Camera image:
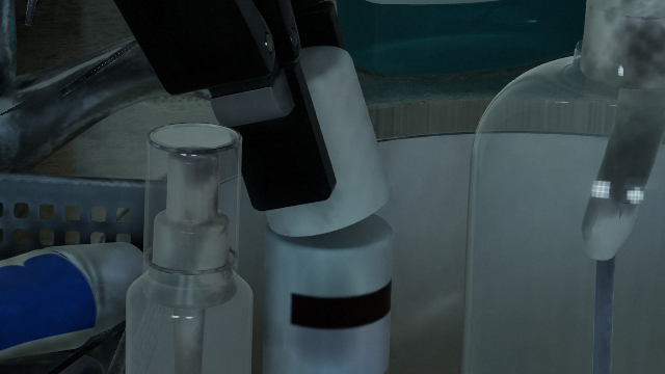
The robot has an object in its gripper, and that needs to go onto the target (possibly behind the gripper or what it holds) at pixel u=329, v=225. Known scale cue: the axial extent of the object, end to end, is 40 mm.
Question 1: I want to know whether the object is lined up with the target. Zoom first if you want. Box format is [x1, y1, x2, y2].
[230, 90, 470, 330]
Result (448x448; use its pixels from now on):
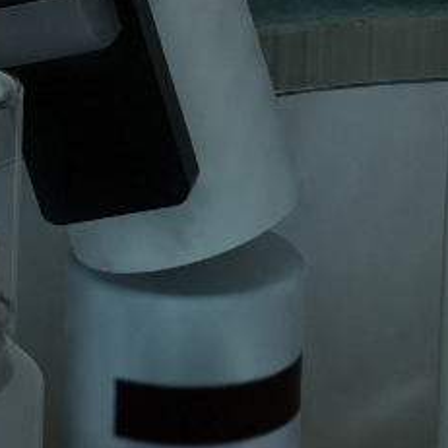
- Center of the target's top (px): (187, 252)
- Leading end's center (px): (188, 217)
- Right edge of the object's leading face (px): (305, 185)
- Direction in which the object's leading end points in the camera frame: [0.28, 0.89, 0.36]
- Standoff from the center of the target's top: 5.4 mm
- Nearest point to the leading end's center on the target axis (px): (188, 217)
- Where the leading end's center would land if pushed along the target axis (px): (187, 252)
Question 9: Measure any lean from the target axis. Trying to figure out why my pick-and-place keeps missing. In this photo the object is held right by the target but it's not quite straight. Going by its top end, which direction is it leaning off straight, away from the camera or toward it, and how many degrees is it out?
Toward the camera, 3.3°
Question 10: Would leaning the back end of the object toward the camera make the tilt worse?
Yes
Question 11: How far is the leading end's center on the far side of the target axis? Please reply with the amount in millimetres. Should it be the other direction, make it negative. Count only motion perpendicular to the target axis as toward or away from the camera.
0.0
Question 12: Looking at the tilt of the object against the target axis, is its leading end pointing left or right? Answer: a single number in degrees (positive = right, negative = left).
+18.0
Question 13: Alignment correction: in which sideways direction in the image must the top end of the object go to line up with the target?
Right
